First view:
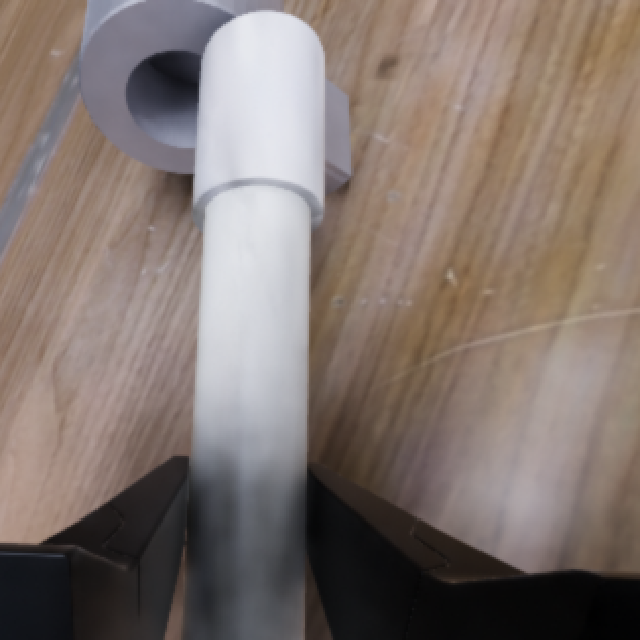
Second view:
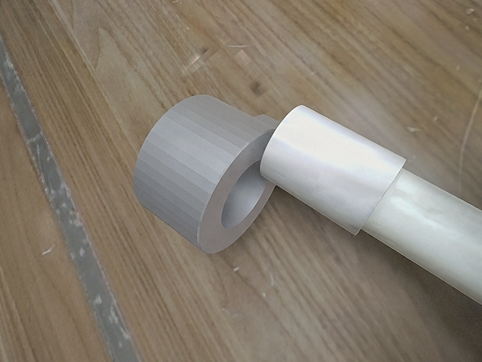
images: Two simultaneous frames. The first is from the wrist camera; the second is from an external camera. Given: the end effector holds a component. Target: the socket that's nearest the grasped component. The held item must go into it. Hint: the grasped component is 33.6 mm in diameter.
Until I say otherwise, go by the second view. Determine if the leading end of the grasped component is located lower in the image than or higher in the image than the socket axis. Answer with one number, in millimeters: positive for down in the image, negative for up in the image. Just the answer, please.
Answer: -27.4

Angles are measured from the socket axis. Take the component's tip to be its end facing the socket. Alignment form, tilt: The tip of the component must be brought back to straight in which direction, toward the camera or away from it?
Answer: The tip must be brought back 3.4° away from the camera.

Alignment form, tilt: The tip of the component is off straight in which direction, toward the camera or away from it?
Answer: The tip is off straight by 3.4° toward the camera.

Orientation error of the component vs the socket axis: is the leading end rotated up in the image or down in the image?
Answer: up
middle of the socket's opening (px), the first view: (182, 104)
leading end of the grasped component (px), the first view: (262, 71)
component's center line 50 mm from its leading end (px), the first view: (256, 240)
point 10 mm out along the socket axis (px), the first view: (180, 131)
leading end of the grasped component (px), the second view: (283, 141)
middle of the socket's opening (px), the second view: (246, 194)
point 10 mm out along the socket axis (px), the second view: (265, 206)
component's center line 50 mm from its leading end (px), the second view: (395, 207)
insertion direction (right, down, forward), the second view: [-0.78, -0.48, 0.39]
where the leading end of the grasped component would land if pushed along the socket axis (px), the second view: (275, 137)
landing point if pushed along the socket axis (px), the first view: (262, 60)

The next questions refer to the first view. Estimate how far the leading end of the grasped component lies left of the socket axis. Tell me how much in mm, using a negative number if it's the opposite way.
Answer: -22.8
